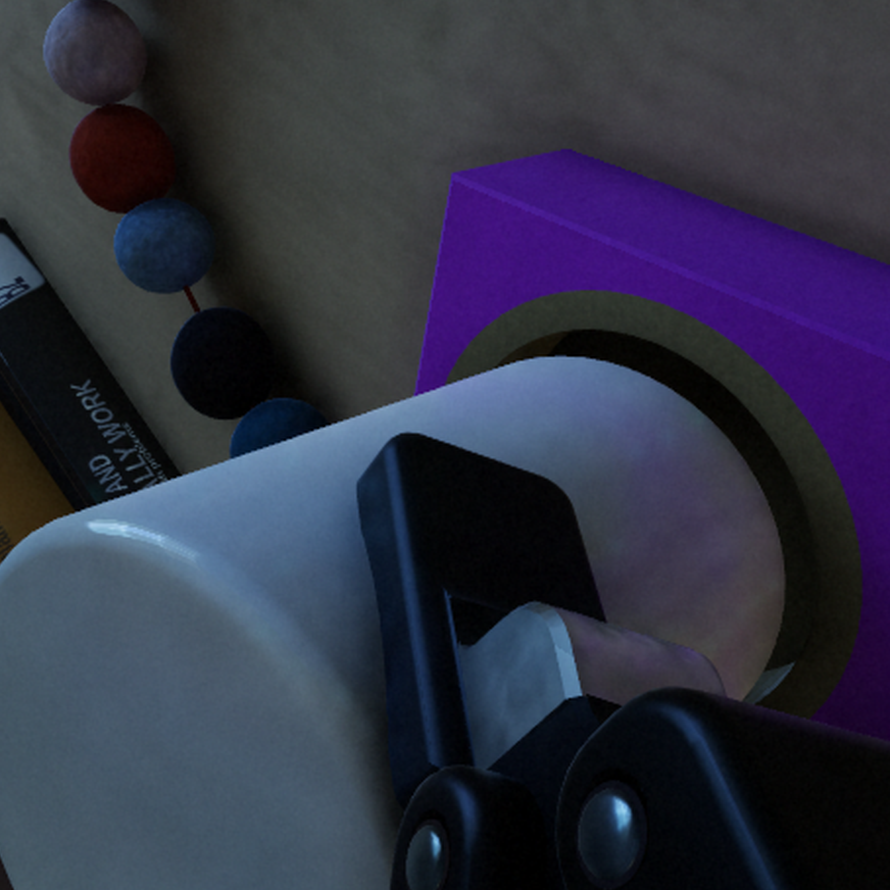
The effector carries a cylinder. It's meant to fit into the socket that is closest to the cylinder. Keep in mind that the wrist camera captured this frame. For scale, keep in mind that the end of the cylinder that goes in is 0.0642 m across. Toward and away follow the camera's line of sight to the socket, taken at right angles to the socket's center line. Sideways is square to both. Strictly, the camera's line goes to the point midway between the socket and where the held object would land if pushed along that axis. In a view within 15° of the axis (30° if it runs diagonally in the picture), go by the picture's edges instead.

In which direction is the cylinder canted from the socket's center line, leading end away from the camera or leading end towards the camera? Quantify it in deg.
Away, 10 deg
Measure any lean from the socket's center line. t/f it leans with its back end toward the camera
true
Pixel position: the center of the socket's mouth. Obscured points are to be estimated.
(612, 530)
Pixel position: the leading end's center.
(583, 548)
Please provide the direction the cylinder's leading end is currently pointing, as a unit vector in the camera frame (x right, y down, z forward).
[0.62, -0.23, 0.75]
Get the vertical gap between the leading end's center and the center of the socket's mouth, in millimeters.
8.3 mm
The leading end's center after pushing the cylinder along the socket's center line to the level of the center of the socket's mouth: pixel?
(613, 530)
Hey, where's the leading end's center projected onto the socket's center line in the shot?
(582, 548)
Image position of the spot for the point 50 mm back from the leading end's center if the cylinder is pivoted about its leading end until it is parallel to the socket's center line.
(362, 681)
